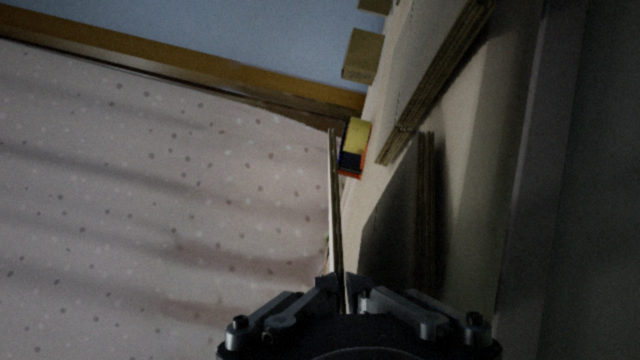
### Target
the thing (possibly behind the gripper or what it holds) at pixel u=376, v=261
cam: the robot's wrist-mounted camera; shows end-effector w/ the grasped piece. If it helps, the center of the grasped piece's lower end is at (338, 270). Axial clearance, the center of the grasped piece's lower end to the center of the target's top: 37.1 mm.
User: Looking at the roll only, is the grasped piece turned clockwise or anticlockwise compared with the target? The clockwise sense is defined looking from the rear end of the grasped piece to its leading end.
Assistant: Anticlockwise
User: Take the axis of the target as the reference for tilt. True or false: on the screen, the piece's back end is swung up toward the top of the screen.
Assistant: False
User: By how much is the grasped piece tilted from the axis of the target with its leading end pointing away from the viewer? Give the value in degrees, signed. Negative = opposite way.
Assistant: -4
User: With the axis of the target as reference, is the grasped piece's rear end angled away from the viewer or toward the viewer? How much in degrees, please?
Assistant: Away, 4°
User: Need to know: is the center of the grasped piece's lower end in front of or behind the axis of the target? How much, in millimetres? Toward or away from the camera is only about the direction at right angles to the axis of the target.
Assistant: Hard to tell from this view: probably between 18 mm in front and 1 mm behind. I'd look again from closer, or from another side.
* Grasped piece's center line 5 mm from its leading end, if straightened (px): (333, 269)
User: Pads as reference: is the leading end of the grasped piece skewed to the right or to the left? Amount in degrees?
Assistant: Hard to tell from this view: probably between 64° right and 96° right. A closer look or another angle would help.
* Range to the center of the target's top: 35.4 cm
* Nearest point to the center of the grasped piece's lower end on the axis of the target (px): (340, 252)
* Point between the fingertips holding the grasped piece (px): (339, 275)
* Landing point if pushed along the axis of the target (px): (375, 279)
